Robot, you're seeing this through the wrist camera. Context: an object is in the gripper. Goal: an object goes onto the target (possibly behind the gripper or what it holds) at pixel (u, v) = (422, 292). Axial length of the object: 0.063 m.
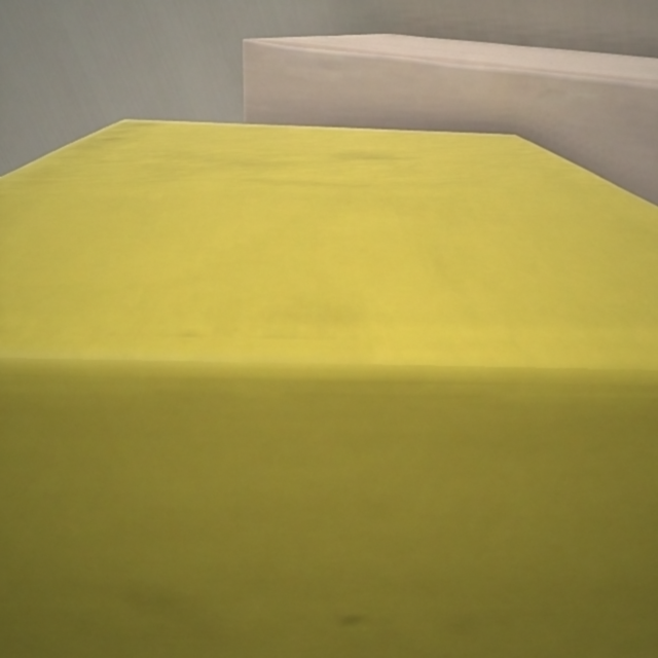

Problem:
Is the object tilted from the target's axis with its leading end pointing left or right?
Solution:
left

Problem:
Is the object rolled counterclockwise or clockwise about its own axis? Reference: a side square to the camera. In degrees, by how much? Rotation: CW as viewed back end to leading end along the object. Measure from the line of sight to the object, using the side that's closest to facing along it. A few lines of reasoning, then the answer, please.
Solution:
Across its leading end, its midline runs from [146, 301] to [482, 309]
Square to the camera, that would run from [147, 308] to [483, 301]
So it's rolled about 3° clockwise
Final answer: 3° clockwise

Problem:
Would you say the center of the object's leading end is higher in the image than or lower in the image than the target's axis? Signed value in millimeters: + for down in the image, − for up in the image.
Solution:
-2.2

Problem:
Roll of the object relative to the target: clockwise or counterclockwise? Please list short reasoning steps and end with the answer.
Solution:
Across its leading end, its midline runs from [146, 301] to [482, 309]
Matched to the target, that would run from [146, 296] to [481, 313]
So it's rolled about 2° counterclockwise
Final answer: counterclockwise
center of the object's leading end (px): [317, 305]
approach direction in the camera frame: [0.42, -0.46, 0.79]
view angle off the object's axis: 27°
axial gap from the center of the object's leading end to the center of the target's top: 16.9 mm
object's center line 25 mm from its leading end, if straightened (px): [238, 381]
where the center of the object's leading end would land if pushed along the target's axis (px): [353, 269]
